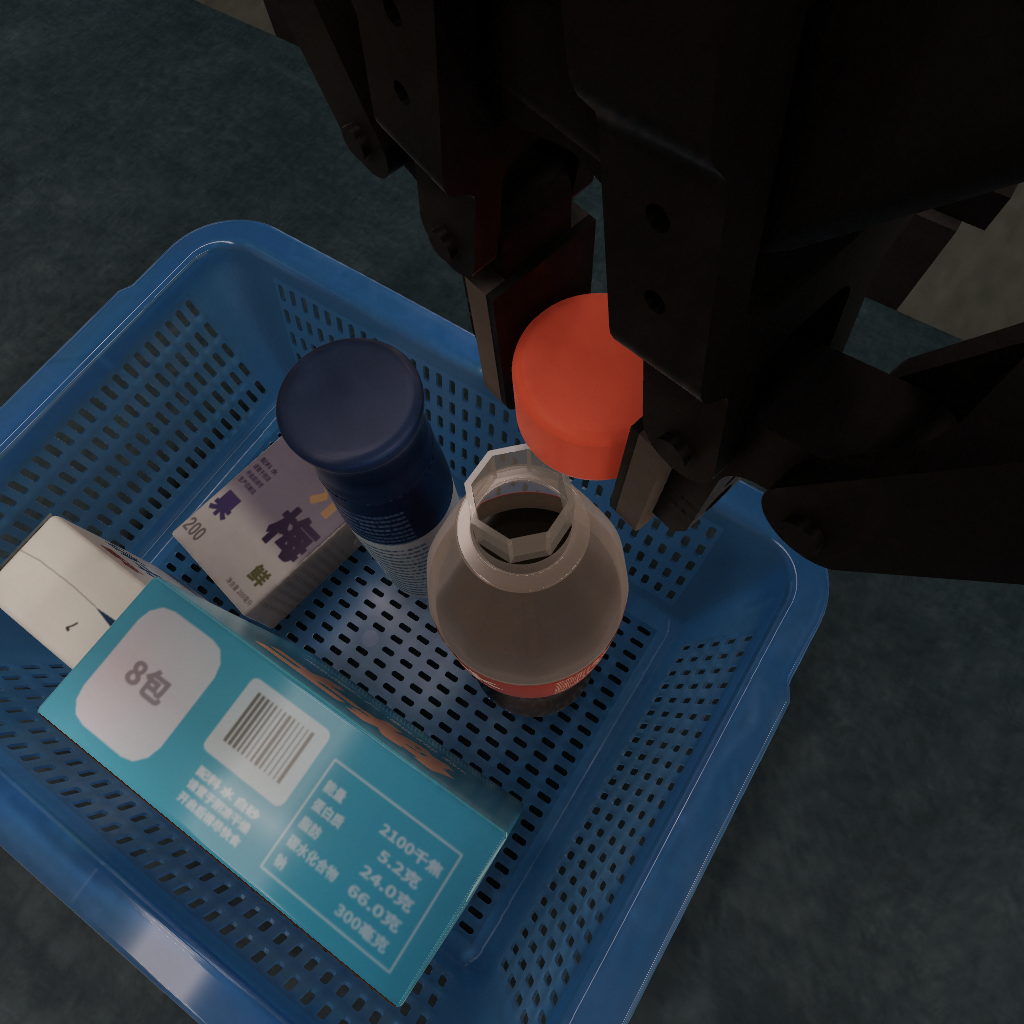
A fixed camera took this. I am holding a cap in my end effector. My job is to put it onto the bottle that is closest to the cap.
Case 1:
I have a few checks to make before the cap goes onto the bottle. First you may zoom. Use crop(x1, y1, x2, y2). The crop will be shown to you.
crop(390, 240, 850, 700)
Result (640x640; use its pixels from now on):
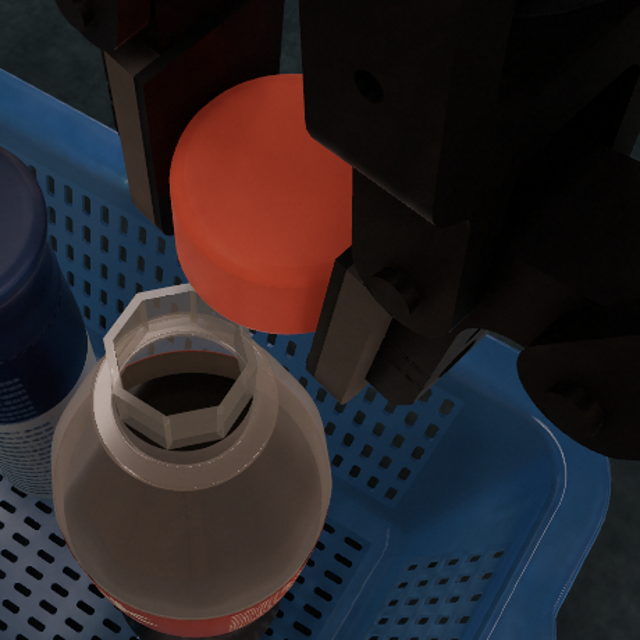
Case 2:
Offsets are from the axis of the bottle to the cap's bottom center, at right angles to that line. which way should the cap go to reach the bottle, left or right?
left
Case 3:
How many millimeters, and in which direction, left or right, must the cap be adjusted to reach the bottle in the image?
14.6 mm, left
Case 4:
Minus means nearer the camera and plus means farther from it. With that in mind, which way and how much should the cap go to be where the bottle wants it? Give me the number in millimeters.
-7.8 mm
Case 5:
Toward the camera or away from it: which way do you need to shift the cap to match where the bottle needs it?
Toward
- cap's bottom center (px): (285, 238)
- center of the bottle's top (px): (179, 351)
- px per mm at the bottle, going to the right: 6.5
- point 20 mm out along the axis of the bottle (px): (174, 295)
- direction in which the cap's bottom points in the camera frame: [0.06, 0.35, 0.93]
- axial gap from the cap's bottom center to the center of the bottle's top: 22.3 mm
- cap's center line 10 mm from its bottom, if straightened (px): (290, 198)
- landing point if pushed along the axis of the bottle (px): (275, 308)
